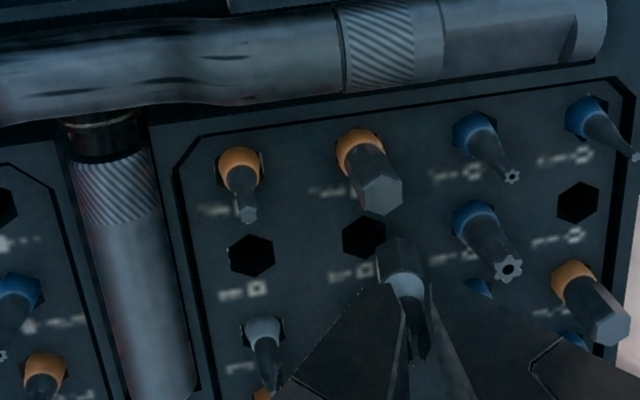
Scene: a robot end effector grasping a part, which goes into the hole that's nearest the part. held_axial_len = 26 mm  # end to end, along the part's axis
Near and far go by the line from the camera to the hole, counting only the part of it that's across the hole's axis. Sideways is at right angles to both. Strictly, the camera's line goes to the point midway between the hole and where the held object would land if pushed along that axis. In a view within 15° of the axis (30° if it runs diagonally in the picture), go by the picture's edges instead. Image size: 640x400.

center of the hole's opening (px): (364, 237)
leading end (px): (395, 253)
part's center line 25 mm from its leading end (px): (416, 359)
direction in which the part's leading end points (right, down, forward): [-0.01, -0.47, 0.88]
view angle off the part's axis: 33°
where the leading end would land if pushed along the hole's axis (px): (391, 244)
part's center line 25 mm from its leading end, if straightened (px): (446, 356)
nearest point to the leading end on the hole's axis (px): (368, 246)
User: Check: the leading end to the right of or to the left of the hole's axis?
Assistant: right
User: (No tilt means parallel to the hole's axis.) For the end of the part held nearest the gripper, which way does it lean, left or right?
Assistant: left
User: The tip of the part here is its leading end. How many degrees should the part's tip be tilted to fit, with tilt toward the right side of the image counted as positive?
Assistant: -8°
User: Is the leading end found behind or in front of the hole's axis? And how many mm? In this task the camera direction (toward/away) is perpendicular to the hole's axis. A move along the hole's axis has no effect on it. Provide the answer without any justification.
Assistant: behind, 3.4 mm
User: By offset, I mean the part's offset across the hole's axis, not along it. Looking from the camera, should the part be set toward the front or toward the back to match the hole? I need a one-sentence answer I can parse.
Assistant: It should be set toward the front.
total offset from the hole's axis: 4.8 mm
